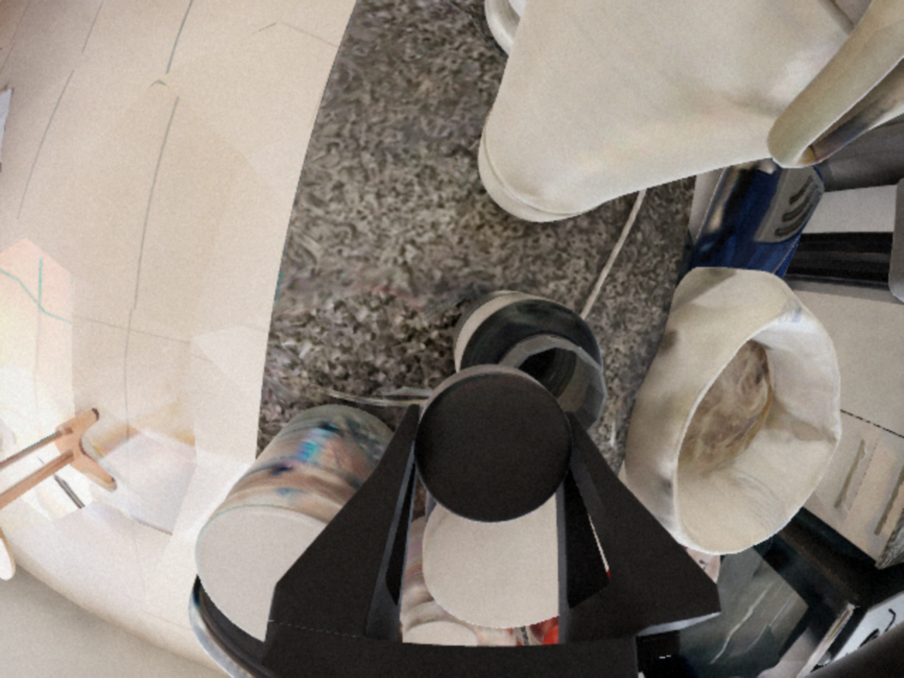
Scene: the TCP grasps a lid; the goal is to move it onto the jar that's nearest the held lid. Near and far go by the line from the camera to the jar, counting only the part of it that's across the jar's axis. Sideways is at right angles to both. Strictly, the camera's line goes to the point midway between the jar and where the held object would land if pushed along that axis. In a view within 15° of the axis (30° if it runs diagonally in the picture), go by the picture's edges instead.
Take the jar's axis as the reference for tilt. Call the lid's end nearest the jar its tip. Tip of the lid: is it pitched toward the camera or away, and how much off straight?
Away, 6°
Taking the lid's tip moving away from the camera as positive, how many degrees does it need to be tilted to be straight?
-6°
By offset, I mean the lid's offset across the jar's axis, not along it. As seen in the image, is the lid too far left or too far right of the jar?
Too far left
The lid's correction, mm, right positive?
25 mm
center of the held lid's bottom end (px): (489, 433)
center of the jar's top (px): (555, 399)
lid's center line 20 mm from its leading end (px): (495, 453)
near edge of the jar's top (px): (528, 352)
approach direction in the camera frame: [-0.04, -0.17, 0.98]
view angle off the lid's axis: 17°
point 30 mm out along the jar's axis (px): (581, 430)
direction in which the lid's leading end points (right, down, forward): [0.00, -0.07, 1.00]
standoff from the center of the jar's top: 12 mm
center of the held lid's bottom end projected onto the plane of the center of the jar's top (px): (485, 421)
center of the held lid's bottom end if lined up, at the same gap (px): (564, 410)
